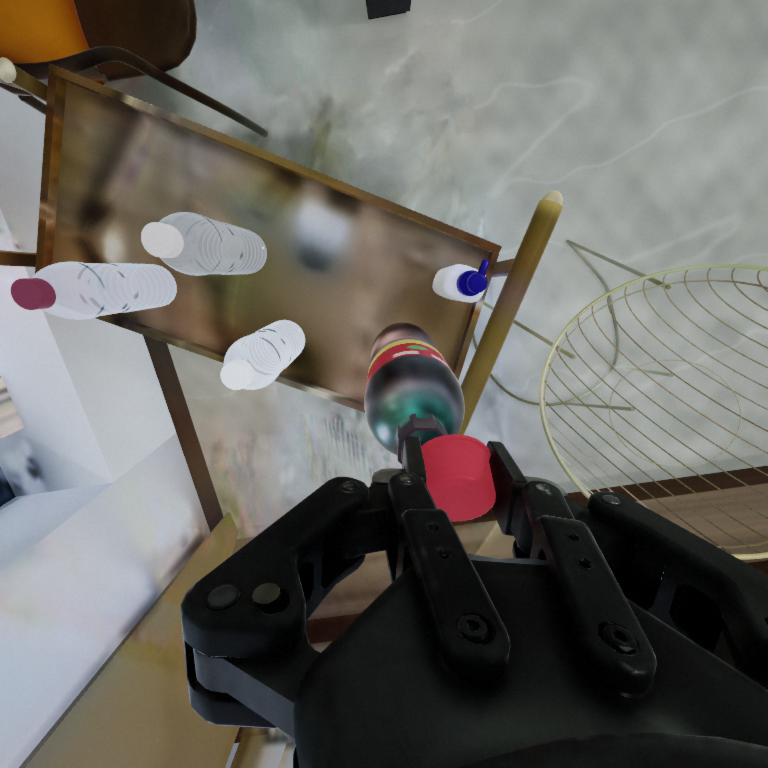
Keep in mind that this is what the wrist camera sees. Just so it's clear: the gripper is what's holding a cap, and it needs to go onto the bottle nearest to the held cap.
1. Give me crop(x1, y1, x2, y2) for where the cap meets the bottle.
crop(360, 370, 520, 530)
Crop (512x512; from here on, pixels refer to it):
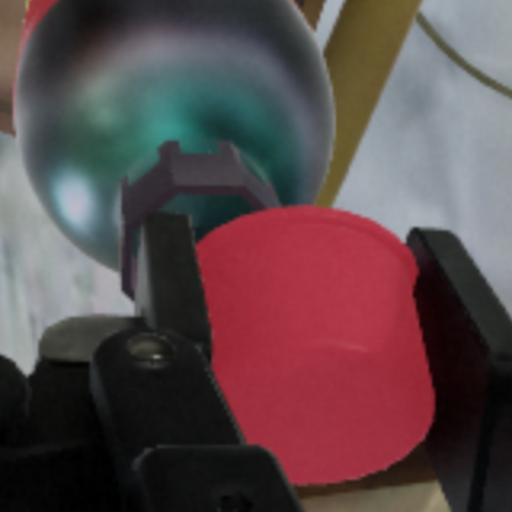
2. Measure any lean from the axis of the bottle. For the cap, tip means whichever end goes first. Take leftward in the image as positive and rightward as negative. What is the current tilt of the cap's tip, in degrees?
-10°
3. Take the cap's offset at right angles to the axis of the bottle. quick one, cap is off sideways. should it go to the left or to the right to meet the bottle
to the left
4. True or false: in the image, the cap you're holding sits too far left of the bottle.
False
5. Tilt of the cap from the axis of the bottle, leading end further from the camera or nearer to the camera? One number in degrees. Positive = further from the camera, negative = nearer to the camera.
-20
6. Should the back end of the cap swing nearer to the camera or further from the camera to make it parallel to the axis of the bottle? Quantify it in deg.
20 degrees nearer
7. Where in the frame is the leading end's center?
[295, 288]
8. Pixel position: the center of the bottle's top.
[204, 262]
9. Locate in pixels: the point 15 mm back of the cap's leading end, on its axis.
[306, 381]
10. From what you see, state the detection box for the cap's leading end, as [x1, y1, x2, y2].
[173, 203, 419, 362]
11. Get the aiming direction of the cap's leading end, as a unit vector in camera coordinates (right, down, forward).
[0.05, -0.63, 0.78]
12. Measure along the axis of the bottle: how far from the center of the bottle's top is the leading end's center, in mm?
12 mm
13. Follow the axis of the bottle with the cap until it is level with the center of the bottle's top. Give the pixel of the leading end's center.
[280, 248]
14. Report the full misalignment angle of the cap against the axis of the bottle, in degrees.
22
